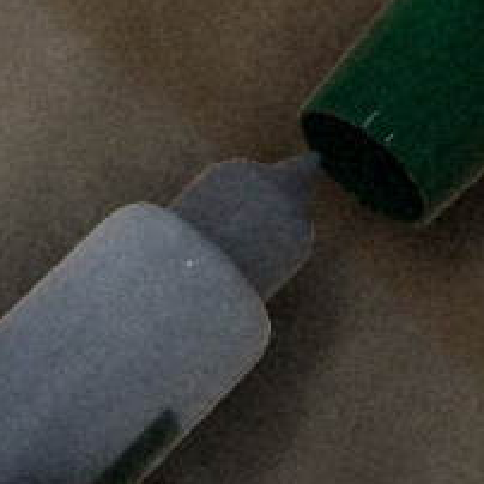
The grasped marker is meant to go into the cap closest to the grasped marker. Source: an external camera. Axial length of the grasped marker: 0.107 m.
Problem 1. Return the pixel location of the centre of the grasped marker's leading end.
(316, 154)
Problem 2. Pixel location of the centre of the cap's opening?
(361, 167)
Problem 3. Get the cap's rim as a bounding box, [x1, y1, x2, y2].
[301, 111, 424, 221]
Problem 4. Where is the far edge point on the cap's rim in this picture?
(342, 185)
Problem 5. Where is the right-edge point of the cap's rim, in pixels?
(420, 219)
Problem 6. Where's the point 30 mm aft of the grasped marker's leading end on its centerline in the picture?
(79, 390)
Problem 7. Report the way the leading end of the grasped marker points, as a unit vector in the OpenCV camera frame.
[0.71, -0.67, 0.21]
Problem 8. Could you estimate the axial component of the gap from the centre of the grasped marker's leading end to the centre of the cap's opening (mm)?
2.6 mm
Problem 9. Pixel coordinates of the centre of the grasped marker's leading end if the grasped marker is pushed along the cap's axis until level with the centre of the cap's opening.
(336, 134)
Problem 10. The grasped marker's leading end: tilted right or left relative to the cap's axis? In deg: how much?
right, 1°
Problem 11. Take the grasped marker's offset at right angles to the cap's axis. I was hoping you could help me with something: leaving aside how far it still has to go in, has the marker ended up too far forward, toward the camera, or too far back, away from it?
forward
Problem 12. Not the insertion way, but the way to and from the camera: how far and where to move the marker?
1.8 mm farther from the camera
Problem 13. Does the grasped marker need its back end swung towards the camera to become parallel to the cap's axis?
no
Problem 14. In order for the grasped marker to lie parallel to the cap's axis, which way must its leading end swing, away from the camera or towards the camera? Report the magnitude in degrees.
towards, 4°
